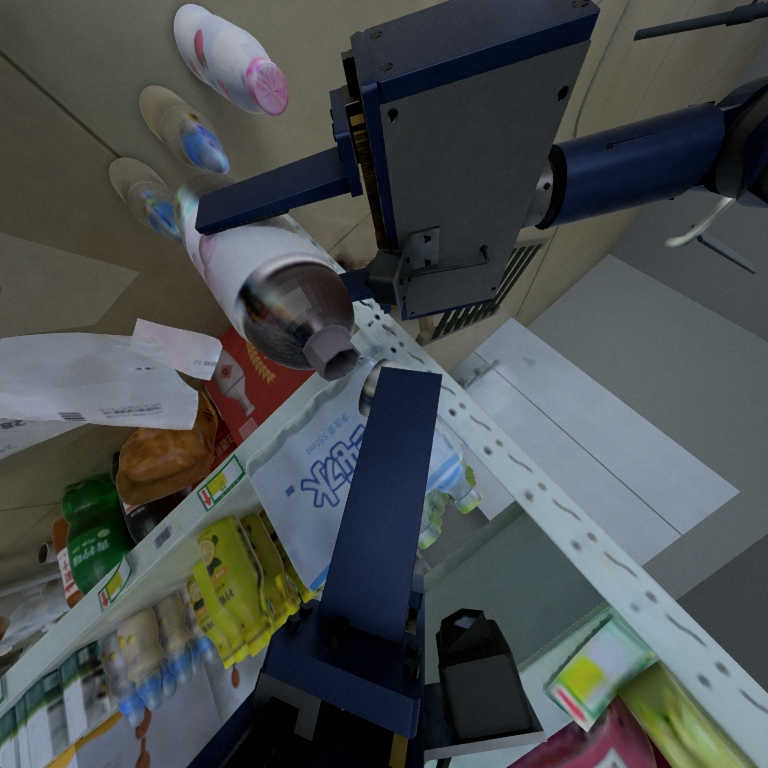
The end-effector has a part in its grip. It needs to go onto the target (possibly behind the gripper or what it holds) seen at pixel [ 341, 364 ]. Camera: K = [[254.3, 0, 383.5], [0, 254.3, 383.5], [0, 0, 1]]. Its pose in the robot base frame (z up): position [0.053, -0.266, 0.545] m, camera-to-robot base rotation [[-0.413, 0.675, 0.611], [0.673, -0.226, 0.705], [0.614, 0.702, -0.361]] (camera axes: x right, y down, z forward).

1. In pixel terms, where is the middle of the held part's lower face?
[375, 387]

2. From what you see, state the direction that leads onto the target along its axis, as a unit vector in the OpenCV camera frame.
[-0.61, -0.70, 0.36]

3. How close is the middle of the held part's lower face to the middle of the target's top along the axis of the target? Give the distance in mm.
24.1 mm

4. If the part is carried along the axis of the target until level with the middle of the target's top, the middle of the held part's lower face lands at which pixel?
[349, 356]

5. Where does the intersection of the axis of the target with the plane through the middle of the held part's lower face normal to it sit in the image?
[366, 395]

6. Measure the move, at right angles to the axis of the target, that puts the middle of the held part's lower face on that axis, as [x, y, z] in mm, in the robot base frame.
[5.3, -3.5, 0.0]

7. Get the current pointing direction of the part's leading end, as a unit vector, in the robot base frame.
[0.31, -0.27, -0.91]

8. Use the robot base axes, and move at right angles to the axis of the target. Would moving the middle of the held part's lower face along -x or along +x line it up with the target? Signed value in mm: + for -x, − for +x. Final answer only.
-5.3

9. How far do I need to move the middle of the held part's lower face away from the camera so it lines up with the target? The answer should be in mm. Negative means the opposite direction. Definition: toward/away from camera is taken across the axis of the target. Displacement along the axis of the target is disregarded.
1.2

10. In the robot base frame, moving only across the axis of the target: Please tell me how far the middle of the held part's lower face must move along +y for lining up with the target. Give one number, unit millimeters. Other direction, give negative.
-3.5

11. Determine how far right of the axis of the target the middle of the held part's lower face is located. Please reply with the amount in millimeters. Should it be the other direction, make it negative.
6.2

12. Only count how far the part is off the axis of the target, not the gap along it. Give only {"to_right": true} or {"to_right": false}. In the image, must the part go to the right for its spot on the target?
{"to_right": false}

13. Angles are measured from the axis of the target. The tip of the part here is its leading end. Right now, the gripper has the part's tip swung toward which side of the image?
Left

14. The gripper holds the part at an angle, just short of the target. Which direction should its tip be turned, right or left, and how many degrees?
Right, 24 degrees
